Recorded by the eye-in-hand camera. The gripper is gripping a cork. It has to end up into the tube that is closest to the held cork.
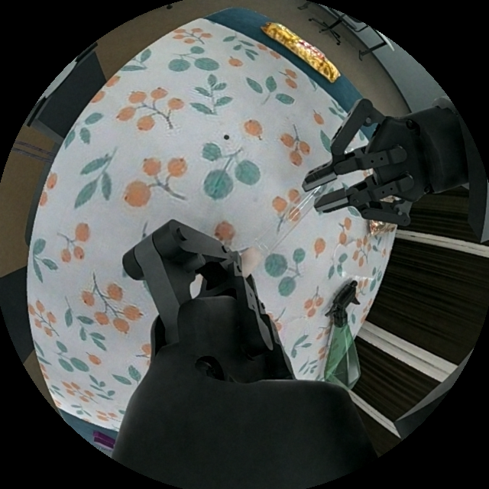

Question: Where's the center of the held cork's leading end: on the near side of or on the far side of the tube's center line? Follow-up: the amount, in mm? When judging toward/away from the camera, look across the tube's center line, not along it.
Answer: Hard to tell from this view: probably between 3.0 mm to the near side and 15.0 mm to the far side. I'd look again from closer, or from another side.
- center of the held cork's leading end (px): x=257, y=252
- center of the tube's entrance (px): x=262, y=247
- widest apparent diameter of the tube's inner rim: 19 px
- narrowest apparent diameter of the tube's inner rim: 4 px
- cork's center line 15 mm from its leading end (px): x=246, y=263
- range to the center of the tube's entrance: 15.9 cm
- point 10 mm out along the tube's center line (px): x=254, y=254
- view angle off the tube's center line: 77°
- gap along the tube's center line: 5.8 mm
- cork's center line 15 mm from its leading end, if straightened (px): x=246, y=263
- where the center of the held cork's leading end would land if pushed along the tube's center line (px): x=261, y=247
